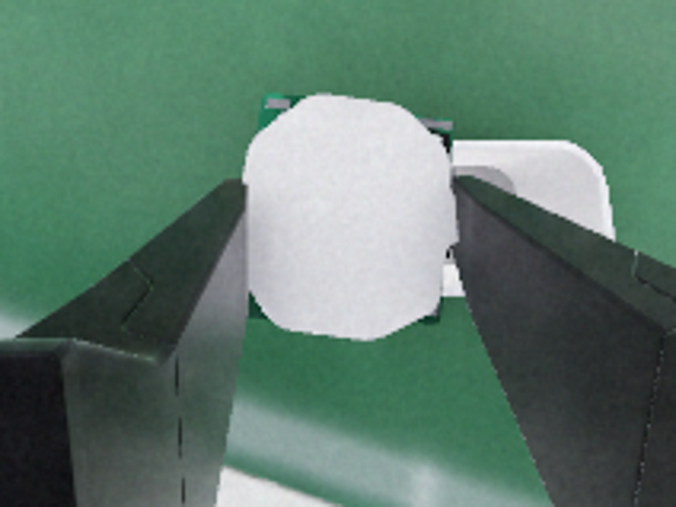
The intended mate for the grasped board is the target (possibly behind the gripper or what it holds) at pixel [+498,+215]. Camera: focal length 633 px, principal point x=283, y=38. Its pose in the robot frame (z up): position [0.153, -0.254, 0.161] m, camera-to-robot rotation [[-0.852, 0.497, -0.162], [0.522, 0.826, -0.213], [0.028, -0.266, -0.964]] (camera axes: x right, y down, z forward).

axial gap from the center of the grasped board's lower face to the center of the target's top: 4 mm
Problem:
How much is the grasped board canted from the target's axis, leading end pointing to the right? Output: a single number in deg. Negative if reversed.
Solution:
-1
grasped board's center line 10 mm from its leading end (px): x=354, y=212
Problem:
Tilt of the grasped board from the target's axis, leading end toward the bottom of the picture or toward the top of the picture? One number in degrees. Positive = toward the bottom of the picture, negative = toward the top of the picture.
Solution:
-1
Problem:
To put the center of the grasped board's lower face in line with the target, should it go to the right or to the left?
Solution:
right
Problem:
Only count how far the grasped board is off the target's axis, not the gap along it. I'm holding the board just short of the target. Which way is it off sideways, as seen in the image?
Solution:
Left.
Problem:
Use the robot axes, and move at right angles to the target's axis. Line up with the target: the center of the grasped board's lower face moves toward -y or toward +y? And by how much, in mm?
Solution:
+y, 15 mm
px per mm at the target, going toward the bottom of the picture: 5.7
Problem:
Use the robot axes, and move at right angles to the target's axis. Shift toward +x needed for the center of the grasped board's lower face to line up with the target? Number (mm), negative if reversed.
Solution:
-24
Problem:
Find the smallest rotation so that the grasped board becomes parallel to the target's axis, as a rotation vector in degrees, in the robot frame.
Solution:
[1, 0, 0]
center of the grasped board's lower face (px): x=346, y=211
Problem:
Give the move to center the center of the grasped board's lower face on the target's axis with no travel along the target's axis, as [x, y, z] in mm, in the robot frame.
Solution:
[-23.9, 15.4, 0.0]
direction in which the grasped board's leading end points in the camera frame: [-0.04, 0.25, 0.97]
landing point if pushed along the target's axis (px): x=343, y=211
